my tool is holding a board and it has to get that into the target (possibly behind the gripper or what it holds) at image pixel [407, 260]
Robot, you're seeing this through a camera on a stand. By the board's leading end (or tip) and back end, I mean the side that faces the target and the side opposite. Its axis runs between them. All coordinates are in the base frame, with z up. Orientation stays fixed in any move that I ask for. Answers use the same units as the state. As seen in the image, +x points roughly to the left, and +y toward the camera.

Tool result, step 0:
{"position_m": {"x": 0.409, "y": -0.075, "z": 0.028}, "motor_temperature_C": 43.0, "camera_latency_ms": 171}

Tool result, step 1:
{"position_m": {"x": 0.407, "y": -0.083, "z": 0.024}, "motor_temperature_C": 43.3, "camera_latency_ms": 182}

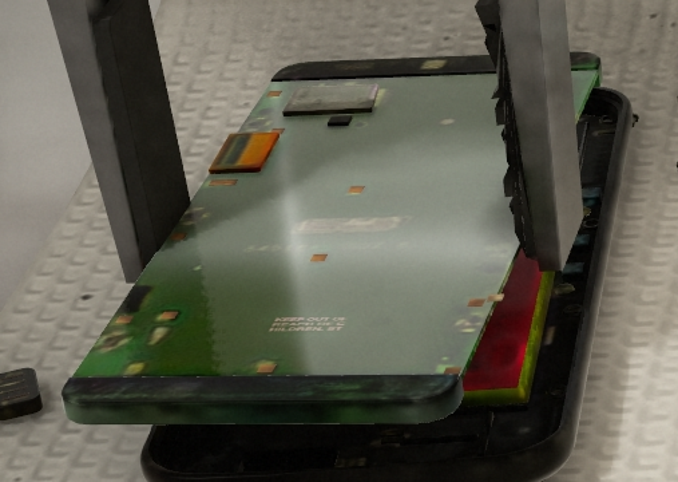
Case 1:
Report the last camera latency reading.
182 ms
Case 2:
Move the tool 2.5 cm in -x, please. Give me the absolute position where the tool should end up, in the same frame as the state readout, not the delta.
{"x": 0.382, "y": -0.083, "z": 0.024}
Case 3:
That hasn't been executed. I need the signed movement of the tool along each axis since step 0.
{"x": -0.002, "y": -0.008, "z": -0.004}
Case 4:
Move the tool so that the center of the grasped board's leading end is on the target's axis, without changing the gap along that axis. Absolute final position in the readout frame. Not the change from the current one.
{"x": 0.401, "y": -0.094, "z": 0.024}
